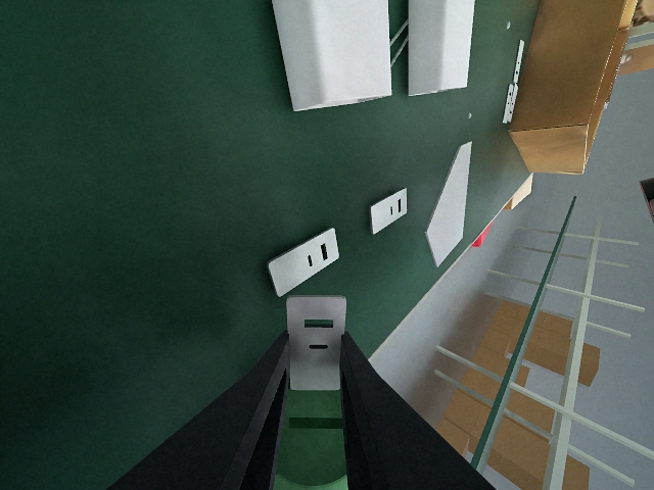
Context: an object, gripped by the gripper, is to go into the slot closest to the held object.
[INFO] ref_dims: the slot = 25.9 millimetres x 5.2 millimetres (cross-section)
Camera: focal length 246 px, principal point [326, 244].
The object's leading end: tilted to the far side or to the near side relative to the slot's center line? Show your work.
Leading end at [315, 388]
50 mm back along its center line: [316, 298]
If it were straight, that would be at [314, 290]
The difference has a component of 7.3 px to the near side
At about 1.24 px/mm, that's 7.3 / 1.24 = 5.9 mm
Its tail end leans asin(5.9 / 50) = 7° that way, so its leading end points to the far side
Answer: far side

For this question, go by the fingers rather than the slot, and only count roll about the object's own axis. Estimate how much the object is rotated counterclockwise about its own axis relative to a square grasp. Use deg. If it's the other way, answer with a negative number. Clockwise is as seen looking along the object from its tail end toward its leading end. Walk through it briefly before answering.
Across its leading end, its midline runs from [291, 388] to [340, 388]
Square in the fingers, that would run from [291, 387] to [340, 388]
So it's rolled about 1° counterclockwise
Answer: 1

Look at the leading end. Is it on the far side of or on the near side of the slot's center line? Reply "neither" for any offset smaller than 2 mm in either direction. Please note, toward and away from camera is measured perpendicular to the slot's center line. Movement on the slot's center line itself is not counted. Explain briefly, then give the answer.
Leading end at [315, 388], slot at [315, 422]
Gap along the axis ≈ 18.2 mm
Pushed straight in, it lands at [315, 417]
Its miss has a component of 5.4 px to the far side
Scale that way ≈ 2.03 px/mm
Offset = 5.4 / 2.03 = 2.7 mm
Answer: far side

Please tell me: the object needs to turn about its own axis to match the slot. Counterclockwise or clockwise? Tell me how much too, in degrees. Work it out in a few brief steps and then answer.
Across its leading end, its midline runs from [291, 388] to [340, 388]
Matched to the slot, that would run from [291, 387] to [340, 388]
So it's rolled about 2° counterclockwise
Answer: clockwise, 2°

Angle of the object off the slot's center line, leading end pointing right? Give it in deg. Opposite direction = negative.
-1

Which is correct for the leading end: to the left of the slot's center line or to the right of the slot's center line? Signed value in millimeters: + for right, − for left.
0.3

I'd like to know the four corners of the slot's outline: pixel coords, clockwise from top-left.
[288, 417], [342, 418], [343, 428], [287, 428]

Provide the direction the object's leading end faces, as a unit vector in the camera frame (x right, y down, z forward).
[-0.03, 0.92, 0.40]
